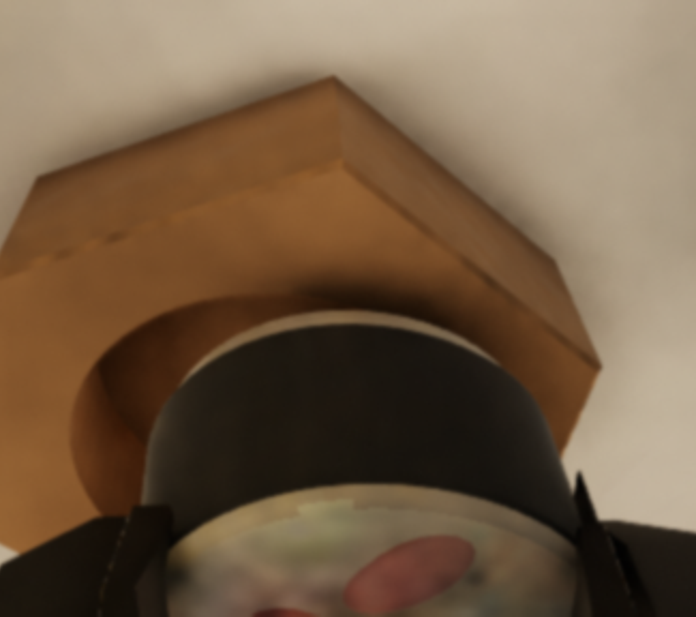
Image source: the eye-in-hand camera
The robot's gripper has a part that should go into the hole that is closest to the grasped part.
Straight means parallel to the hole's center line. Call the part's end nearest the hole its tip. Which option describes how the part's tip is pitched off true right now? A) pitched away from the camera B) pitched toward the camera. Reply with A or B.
B
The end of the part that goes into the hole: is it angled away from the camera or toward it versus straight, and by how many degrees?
Toward the camera, 4°
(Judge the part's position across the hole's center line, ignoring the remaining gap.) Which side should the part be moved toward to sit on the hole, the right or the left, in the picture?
left
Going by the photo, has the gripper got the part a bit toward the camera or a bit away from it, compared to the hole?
A bit toward the camera, 3.9 mm.
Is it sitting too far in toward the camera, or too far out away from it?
Too far in toward the camera
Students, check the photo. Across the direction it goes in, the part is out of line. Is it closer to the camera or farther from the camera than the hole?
Closer
